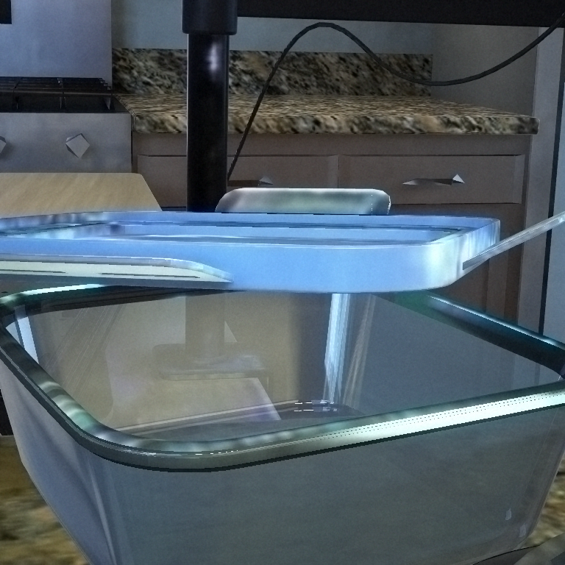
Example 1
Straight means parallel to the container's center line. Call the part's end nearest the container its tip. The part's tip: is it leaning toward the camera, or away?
toward
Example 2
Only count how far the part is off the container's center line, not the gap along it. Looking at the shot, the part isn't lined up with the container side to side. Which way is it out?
Left
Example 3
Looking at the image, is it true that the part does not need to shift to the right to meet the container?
No
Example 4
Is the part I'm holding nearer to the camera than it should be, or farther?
It's farther than it should be.
